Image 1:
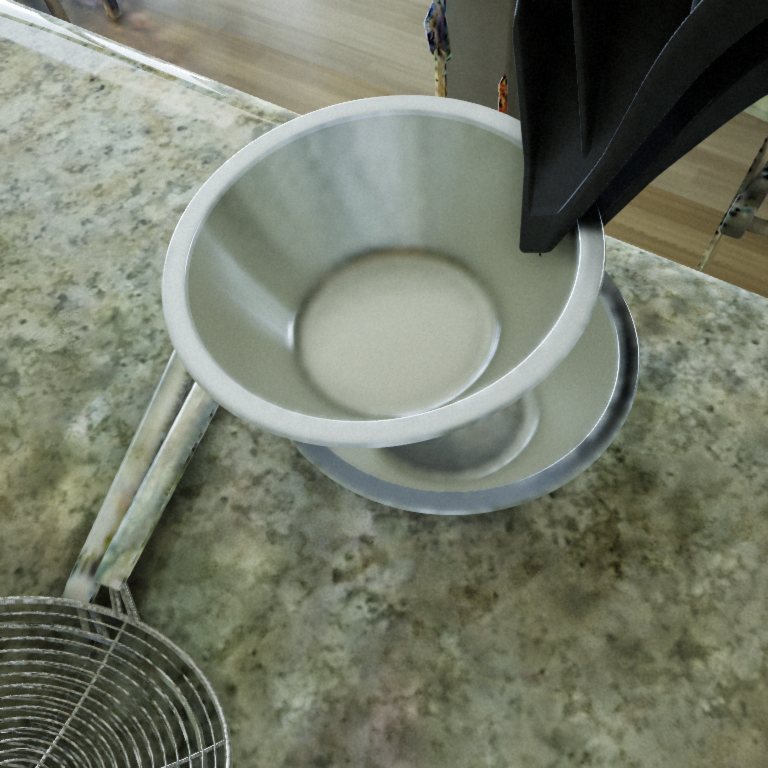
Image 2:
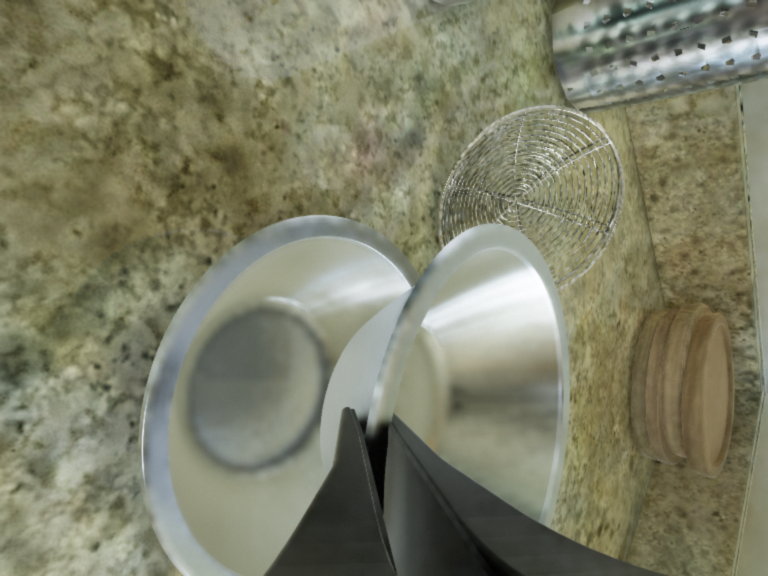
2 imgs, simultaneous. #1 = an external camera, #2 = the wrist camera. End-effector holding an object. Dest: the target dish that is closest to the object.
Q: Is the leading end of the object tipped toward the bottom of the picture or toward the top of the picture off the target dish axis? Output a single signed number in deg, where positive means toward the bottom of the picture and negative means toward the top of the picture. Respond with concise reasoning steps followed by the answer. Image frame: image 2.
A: Leading end at (385, 410)
30 mm back along its center line: (452, 425)
If it were straight, that would be at (448, 426)
The difference has a component of 2.3 px toward the top of the picture
At about 2.9 px/mm, that's 2.3 / 2.9 = 0.8 mm
Its rear end leans asin(0.8 / 30) = 2° that way, so its leading end points toward the bottom of the picture
So: +2
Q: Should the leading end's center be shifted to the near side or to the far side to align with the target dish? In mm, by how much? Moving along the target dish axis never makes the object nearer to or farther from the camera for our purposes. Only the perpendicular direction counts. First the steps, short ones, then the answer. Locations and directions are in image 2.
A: Image 2: leading end at (385, 410), target dish at (333, 405)
Image 1: leading end at (395, 331), target dish at (448, 338)
Let g be the gap along the axis, d the offset away from image 2's camera, and s the offset downward in image 2
s ≈ -2.8 mm
In image 2 it looks 20.1 mm out along the axis: 0.7 g + 0.72 d + 0.01 s = 20.1
In image 1 it looks -19.6 mm across the axis (right is positive): -1.0 d - 0.03 s = -19.6
Solving: g = 8.5 mm, d = 19.7 mm
So: 19.7 mm to the near side
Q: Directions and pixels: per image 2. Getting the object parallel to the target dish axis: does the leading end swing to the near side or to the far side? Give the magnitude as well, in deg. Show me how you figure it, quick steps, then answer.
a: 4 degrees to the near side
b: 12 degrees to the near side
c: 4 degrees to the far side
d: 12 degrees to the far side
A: If it were straight, the object would be seen about 50° from end-on
It's seen about 54° from end-on
Its rear end leans 54 - 50 = 4° to the far side, so its leading end points to the near side
So: c
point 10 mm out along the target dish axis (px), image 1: (448, 322)
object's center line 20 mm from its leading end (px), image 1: (388, 299)
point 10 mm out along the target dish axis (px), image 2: (352, 410)
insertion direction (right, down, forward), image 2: [-0.74, -0.03, 0.67]
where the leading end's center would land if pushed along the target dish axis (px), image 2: (369, 406)
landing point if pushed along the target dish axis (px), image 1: (396, 345)
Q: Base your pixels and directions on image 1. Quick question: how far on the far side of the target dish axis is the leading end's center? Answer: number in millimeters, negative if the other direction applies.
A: -2.4
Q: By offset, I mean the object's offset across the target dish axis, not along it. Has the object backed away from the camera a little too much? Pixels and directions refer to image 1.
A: No
